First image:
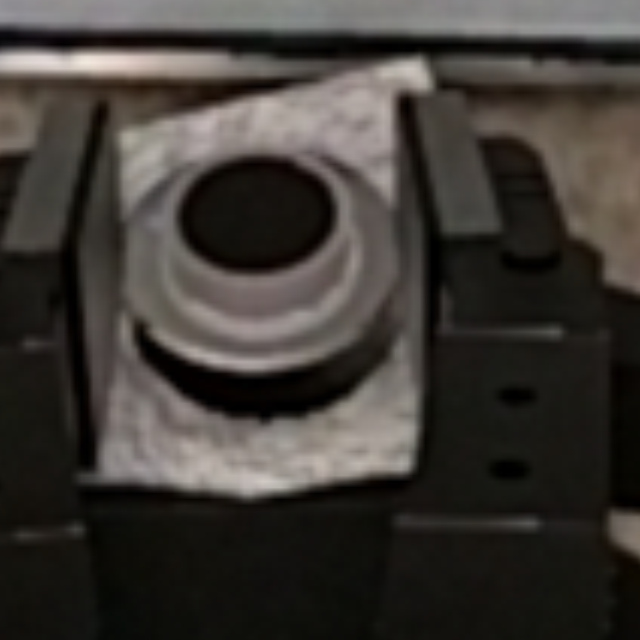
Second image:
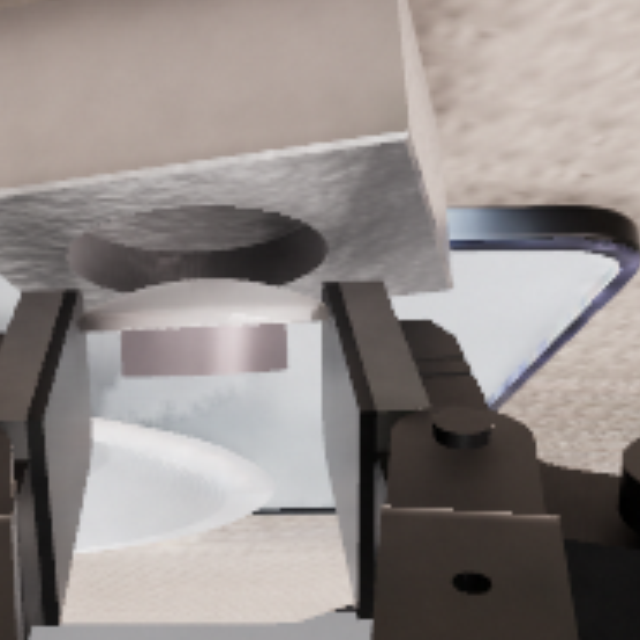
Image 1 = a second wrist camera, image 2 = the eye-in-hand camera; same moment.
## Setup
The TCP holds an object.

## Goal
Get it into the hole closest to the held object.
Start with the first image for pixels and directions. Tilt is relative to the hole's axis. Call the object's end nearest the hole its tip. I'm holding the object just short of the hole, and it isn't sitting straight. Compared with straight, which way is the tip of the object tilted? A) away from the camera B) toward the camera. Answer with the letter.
B
